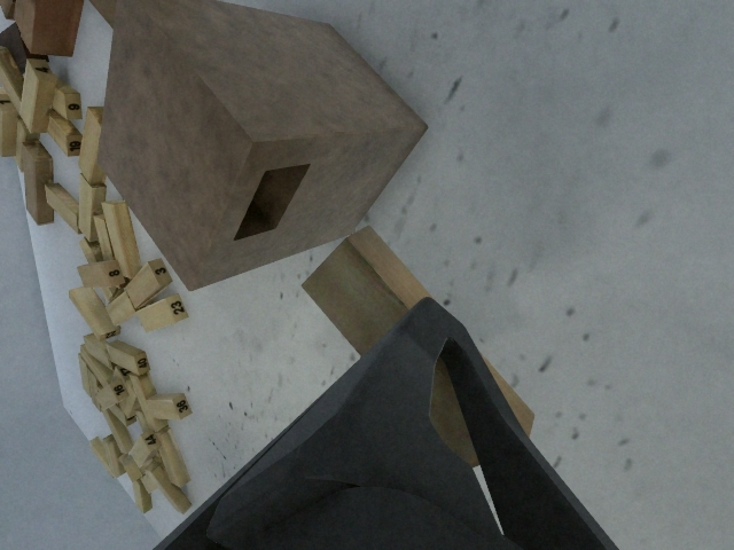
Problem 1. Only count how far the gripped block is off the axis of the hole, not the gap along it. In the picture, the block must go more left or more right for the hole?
More left

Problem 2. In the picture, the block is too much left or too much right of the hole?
Too much right

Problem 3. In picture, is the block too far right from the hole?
Yes

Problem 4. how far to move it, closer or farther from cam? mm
closer, 14.2 mm

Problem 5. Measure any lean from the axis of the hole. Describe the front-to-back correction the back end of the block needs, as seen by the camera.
Leaning toward the camera

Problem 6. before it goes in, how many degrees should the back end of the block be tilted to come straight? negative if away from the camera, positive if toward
+9°

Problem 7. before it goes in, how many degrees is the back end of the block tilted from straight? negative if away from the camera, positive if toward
-9°
